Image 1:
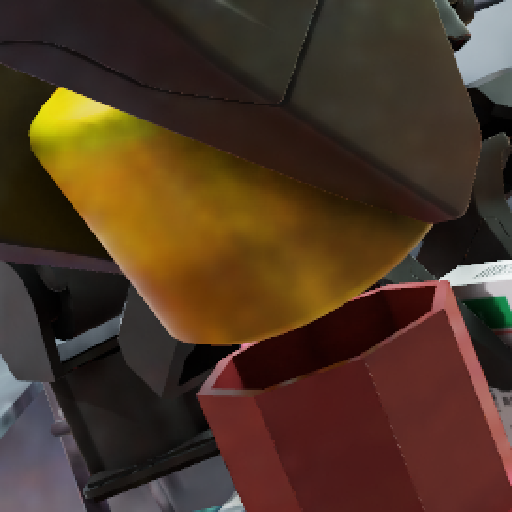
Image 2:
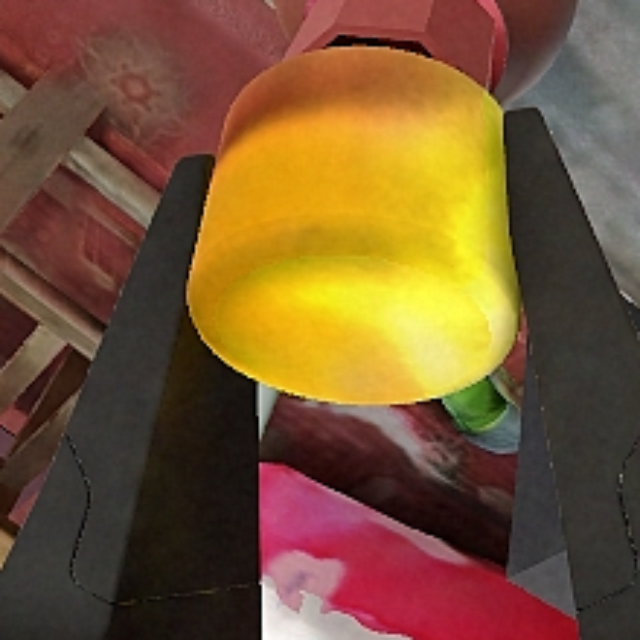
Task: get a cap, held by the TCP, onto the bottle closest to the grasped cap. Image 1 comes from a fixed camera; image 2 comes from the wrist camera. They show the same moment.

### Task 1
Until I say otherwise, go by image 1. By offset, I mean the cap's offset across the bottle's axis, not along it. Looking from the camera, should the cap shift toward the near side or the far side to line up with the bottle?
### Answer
Near side
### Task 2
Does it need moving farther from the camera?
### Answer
No.
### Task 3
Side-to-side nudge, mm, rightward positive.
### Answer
-2.4 mm
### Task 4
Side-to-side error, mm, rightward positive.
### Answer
2.4 mm
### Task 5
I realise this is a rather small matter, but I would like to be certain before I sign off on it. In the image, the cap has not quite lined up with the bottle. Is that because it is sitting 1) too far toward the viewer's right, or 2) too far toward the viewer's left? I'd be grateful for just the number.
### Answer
1
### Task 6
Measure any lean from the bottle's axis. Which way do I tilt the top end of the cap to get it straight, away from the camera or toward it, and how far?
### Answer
Away from the camera, 13 degrees
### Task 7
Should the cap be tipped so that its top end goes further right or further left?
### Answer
right
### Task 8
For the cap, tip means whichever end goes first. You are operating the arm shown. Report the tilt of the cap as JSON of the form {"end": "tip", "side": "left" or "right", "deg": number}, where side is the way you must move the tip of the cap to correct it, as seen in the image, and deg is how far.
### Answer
{"end": "tip", "side": "left", "deg": 10}
